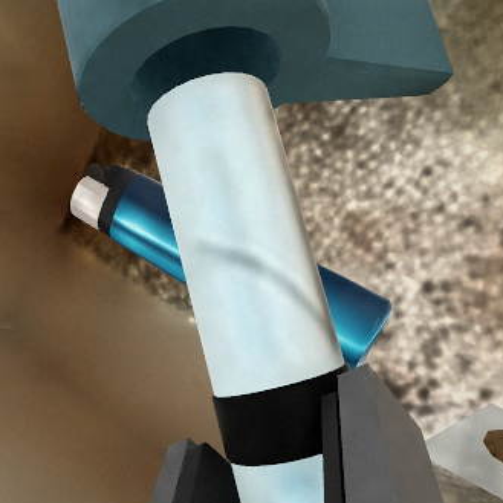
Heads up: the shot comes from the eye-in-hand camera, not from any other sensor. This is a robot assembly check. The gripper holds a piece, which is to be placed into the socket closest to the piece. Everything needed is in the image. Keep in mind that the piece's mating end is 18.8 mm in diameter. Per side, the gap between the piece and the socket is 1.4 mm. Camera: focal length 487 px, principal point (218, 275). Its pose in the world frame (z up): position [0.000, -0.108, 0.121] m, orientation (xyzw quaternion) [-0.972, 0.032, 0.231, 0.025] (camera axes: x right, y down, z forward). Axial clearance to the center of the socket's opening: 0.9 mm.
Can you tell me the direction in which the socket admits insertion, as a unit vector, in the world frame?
[-0.21, 0.98, 0.00]
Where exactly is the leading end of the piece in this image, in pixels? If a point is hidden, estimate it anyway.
(207, 107)
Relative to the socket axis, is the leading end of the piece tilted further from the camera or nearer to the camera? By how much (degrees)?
1.9° nearer
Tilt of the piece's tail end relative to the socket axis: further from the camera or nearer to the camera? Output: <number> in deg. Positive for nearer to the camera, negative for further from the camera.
-1.9
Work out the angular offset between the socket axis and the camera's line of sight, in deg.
59.5
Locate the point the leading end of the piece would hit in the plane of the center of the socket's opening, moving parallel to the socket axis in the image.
(205, 102)
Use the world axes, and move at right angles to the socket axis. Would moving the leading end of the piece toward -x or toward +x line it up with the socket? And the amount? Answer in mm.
3.0 mm +x
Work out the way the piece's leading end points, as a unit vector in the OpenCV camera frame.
[-0.25, -0.96, 0.12]
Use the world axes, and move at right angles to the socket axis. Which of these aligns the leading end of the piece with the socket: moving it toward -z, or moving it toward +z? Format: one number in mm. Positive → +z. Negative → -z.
5.1
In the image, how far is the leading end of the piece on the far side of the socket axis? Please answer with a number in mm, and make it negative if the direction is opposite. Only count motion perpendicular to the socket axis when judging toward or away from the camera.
5.8
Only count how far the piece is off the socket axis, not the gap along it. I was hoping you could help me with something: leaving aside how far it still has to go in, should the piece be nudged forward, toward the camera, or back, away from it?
forward
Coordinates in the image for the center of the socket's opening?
(207, 80)
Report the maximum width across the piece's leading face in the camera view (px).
124
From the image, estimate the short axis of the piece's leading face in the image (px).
58
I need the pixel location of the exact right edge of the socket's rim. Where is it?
(282, 58)
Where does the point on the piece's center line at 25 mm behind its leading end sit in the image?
(248, 263)
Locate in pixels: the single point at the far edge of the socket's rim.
(215, 115)
